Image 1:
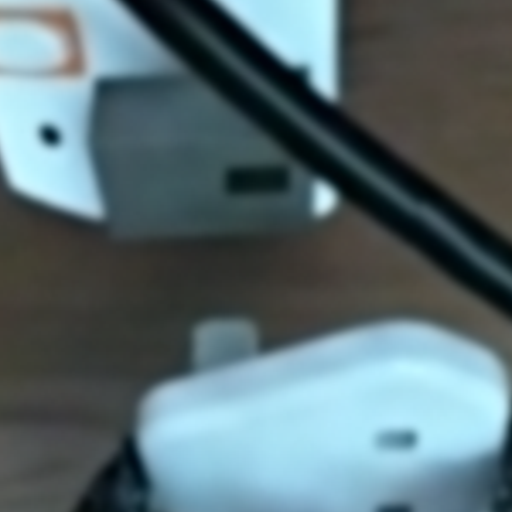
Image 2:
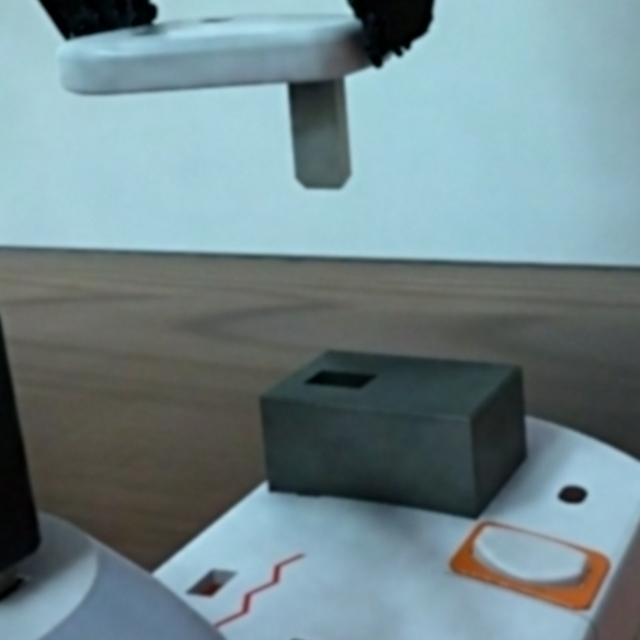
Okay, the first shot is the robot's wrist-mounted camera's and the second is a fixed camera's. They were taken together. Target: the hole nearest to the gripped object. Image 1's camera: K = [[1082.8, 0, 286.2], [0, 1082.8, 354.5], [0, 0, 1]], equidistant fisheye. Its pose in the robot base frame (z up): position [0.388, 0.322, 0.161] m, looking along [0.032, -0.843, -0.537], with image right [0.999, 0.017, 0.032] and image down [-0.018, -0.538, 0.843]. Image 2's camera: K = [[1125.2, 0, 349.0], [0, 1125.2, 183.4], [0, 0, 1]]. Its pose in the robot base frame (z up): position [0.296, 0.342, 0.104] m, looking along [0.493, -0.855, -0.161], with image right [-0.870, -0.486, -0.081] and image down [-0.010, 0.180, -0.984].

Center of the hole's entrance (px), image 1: [257, 180]
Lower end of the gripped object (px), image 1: [226, 324]
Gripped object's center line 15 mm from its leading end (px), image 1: [222, 415]
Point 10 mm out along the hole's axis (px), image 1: [258, 227]
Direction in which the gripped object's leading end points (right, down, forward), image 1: [0.00, -0.82, 0.58]
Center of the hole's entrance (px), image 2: [340, 379]
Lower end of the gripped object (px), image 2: [324, 188]
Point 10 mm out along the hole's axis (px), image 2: [335, 321]
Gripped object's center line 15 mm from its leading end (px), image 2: [316, 91]
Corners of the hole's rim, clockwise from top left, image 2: [301, 383], [321, 370], [378, 375], [360, 389]
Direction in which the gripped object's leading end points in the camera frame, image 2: [0.07, 0.97, 0.22]
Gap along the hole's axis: 3.38 cm
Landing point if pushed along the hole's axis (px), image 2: [342, 398]
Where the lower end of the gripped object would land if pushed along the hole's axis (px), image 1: [226, 148]
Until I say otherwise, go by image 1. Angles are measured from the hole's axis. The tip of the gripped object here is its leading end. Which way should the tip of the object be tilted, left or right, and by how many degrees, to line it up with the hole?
Left, 2 degrees
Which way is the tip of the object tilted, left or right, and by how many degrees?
Right, 2 degrees
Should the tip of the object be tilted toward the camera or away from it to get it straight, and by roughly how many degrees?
Toward the camera, 3°
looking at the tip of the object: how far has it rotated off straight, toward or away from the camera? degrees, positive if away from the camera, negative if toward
+3°
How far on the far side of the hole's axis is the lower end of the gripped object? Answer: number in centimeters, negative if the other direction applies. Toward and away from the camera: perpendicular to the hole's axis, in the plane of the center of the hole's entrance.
-0.77
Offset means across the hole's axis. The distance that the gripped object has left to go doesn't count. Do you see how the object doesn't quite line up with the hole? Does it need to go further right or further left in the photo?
It needs to go further right.
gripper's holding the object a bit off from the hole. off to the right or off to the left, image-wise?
to the left
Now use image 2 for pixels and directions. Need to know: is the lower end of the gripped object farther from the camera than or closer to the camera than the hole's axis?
Closer
